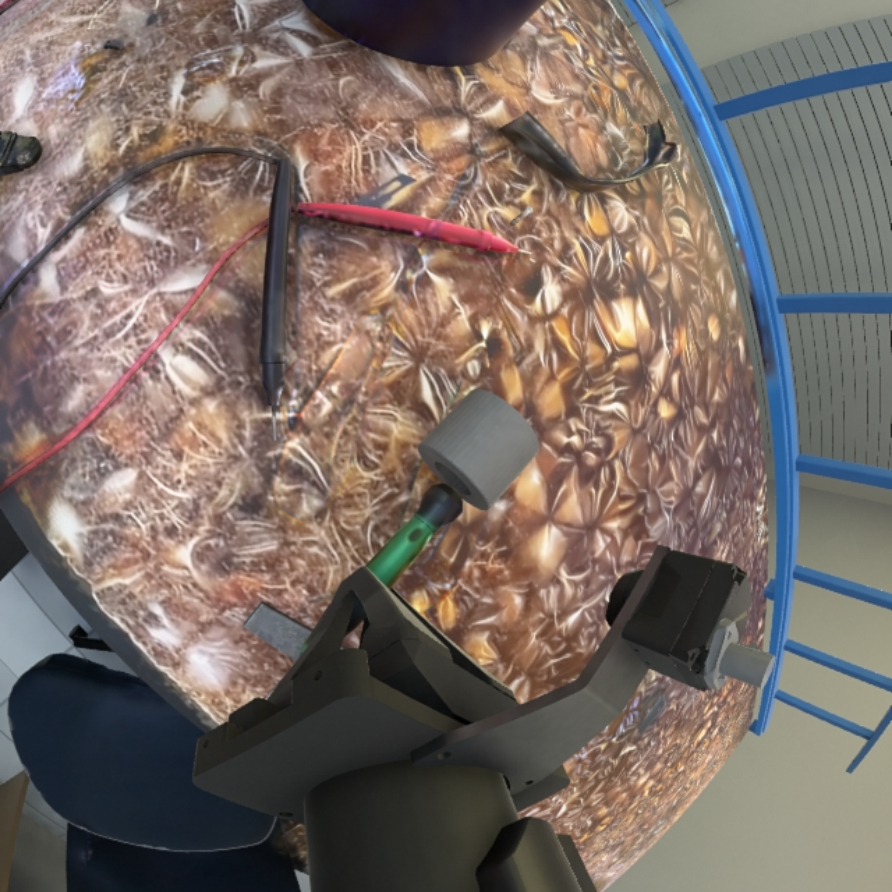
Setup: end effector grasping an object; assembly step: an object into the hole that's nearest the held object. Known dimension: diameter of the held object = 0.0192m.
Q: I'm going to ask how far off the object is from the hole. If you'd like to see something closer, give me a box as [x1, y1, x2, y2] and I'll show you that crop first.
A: [350, 440, 530, 620]
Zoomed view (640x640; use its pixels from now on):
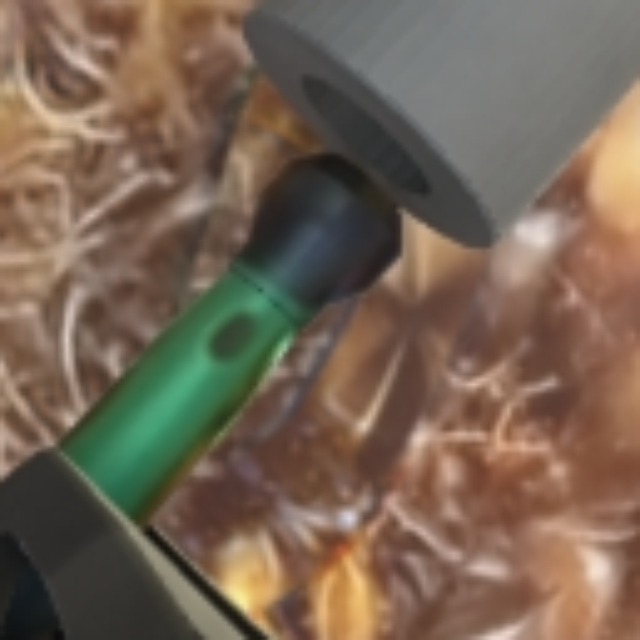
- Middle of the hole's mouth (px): [364, 136]
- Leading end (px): [363, 185]
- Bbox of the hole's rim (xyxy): [300, 74, 430, 196]
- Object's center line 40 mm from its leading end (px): [157, 421]
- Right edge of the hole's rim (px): [428, 195]
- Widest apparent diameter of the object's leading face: 123 px
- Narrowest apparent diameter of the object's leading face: 26 px
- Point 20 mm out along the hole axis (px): [258, 250]
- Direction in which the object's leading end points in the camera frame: [0.64, -0.71, 0.28]
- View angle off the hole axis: 77.6 degrees
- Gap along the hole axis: 0.0043 m
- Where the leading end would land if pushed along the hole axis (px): [385, 161]
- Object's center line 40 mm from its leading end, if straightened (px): [150, 414]
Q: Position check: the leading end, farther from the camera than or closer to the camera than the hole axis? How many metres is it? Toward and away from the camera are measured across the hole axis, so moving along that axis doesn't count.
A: Can't tell exactly from this view: probably between 0.0020 m closer and 0.0110 m farther. I'd look again from closer, or from another side.
